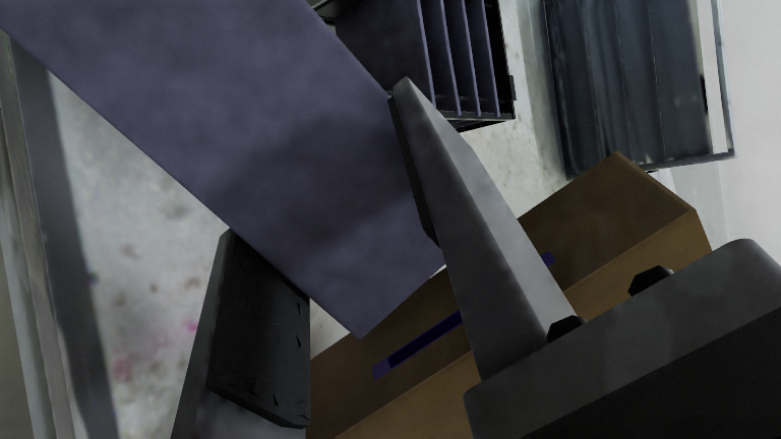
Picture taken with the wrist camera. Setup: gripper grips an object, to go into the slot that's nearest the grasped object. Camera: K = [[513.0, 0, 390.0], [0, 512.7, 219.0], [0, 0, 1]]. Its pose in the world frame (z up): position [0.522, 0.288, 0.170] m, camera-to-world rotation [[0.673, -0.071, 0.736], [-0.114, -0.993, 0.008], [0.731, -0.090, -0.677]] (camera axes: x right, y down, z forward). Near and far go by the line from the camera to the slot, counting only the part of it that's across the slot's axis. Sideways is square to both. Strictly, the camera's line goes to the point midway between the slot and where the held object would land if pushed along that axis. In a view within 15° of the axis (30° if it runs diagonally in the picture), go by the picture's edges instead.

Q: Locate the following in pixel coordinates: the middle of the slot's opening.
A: (459, 317)
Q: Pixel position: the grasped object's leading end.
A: (426, 279)
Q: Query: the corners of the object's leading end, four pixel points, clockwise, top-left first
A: (359, 336), (492, 217), (496, 220), (360, 341)
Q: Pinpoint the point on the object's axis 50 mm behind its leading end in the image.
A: (284, 137)
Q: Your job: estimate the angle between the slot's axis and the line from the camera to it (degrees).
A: 45 deg
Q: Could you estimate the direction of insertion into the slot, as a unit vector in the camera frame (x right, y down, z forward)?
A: [0.57, 0.62, 0.54]
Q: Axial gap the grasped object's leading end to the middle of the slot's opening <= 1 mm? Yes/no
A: no
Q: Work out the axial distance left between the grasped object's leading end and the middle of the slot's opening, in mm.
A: 17.0 mm
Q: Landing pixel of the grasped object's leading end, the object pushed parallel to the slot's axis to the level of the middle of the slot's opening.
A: (459, 314)
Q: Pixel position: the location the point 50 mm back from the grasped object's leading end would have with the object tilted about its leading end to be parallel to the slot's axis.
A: (295, 142)
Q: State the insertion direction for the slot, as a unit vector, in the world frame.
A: [0.73, -0.68, 0.00]
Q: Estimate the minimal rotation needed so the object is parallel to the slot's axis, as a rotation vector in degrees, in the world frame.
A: [7, 8, 6]
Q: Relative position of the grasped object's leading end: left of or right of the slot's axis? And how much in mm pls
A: right, 0.6 mm
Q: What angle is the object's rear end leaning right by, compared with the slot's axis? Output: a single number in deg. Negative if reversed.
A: -1
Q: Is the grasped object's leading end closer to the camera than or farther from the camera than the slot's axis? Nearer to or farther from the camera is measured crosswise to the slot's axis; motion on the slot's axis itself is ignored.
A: farther
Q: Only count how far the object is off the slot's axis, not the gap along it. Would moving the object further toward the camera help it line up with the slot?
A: Yes
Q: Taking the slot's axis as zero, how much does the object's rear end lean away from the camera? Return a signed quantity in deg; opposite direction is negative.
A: 13
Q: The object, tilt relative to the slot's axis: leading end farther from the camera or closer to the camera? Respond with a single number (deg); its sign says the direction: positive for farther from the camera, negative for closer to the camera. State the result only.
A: -13
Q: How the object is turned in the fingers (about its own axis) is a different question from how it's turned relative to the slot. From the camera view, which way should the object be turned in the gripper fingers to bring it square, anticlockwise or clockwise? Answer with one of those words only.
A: clockwise
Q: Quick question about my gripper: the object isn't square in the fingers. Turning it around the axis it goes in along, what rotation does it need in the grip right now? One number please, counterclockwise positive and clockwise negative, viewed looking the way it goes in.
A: -15°
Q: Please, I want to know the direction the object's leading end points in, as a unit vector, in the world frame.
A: [0.64, -0.74, 0.19]
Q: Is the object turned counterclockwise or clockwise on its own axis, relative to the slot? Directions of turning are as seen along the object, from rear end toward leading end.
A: counterclockwise
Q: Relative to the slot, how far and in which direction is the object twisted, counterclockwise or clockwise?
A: It's twisted 8° counterclockwise.
